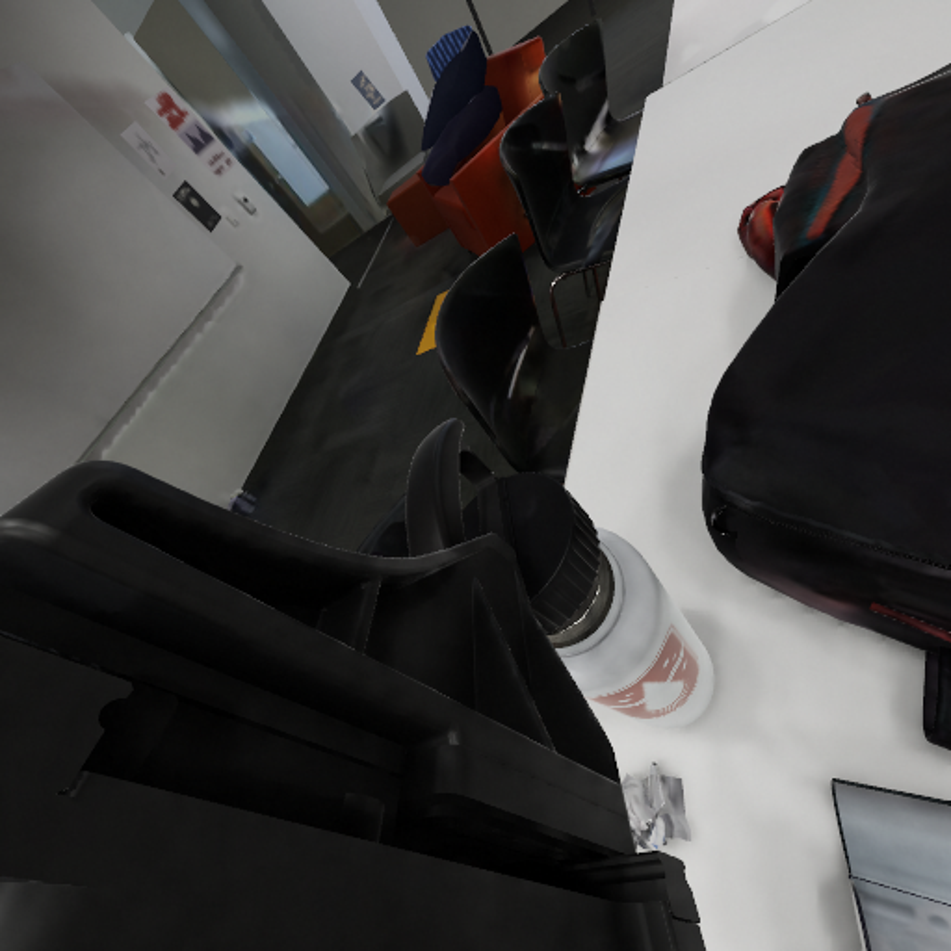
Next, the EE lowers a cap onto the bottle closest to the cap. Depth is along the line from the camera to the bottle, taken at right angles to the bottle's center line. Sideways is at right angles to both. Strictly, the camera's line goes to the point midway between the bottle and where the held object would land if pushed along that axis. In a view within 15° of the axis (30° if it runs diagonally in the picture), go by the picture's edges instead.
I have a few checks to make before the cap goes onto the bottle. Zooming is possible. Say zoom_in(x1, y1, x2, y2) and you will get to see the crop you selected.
zoom_in(340, 420, 700, 780)
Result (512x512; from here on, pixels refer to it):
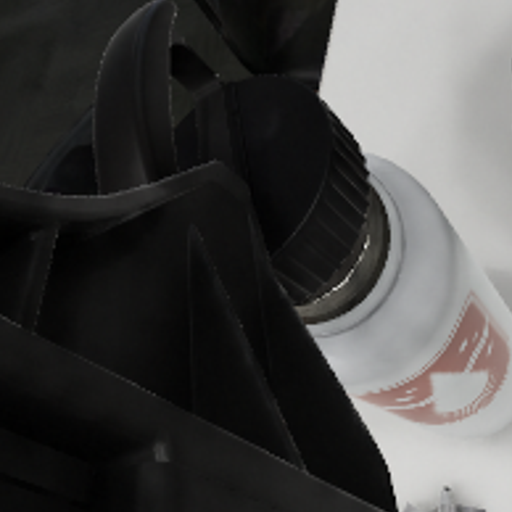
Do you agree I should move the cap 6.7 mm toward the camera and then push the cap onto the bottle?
No. That move goes the wrong way. Tilt the cap's rear end 9° toward the camera, pivoting on its leading end. Move the cap 6.7 mm away from the camera. Then guide it straight on.
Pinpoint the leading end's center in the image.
(268,205)
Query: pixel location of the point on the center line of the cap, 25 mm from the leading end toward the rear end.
(220,167)
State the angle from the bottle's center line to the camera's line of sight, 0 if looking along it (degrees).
32°
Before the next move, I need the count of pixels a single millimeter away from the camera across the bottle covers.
2.5
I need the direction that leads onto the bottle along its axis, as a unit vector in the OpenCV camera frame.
[0.53, 0.52, 0.67]
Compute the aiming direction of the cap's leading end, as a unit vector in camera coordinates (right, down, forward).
[0.62, 0.56, 0.54]
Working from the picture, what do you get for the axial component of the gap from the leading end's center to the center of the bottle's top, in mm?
27.0 mm
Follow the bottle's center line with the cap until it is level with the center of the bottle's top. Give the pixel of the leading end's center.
(303,234)
